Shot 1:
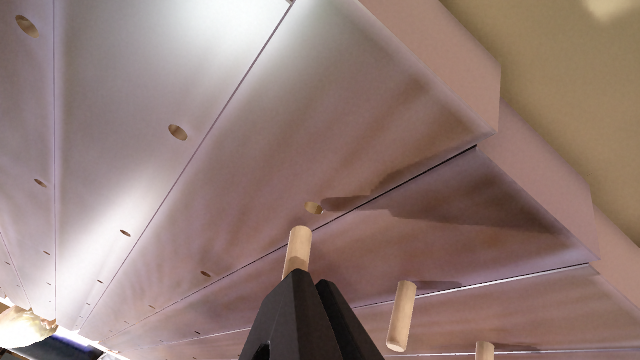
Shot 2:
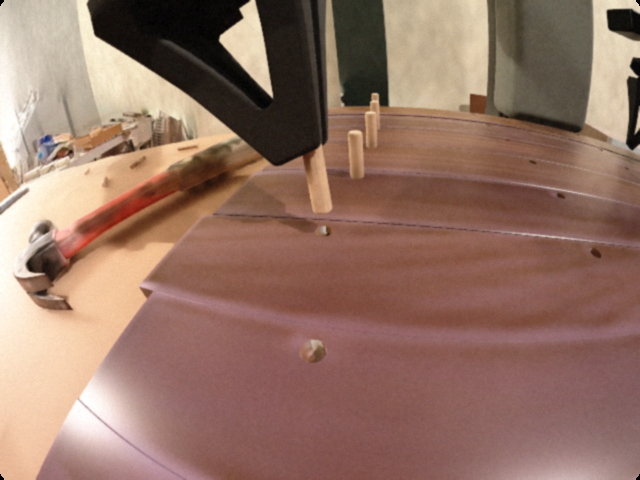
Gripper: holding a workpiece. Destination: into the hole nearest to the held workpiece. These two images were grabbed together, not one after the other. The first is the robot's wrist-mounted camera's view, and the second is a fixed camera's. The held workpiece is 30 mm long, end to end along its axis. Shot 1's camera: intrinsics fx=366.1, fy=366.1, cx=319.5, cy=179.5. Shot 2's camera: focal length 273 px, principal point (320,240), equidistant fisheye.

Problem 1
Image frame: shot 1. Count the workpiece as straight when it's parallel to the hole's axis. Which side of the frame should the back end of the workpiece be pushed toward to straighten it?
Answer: Left
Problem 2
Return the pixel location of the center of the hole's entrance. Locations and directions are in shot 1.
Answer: (313,208)
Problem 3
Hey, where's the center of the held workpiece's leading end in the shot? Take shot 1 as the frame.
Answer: (301,230)
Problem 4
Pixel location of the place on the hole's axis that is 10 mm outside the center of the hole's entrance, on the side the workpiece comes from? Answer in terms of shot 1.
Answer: (300,238)
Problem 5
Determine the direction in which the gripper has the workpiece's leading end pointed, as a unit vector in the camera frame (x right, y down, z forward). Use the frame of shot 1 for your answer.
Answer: [0.10, -0.77, 0.63]
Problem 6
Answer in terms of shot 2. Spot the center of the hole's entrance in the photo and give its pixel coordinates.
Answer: (323,231)
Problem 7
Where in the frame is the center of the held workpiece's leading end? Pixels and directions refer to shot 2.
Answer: (323,211)
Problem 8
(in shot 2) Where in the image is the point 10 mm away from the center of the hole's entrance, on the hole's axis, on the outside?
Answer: (320,202)
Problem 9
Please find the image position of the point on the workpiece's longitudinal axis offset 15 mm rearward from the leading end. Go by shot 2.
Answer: (313,159)
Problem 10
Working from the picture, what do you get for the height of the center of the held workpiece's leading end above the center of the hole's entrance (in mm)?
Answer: 7.4 mm
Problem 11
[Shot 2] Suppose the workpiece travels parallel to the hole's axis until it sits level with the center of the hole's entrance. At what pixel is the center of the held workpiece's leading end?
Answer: (325,232)
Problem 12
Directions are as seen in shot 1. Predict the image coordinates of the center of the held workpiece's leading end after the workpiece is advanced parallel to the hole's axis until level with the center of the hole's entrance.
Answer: (311,208)
